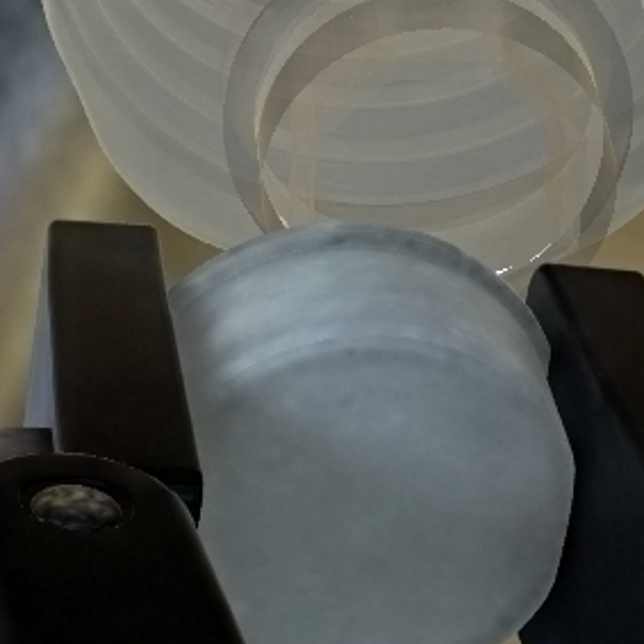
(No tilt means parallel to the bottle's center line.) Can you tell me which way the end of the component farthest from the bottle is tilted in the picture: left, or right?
Right
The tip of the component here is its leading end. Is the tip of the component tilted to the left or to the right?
The tip is tilted to the left.
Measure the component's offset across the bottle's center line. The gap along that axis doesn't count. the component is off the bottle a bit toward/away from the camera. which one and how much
away, 2.4 mm
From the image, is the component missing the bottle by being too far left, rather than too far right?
Yes
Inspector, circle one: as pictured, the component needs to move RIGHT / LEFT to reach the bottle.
Right
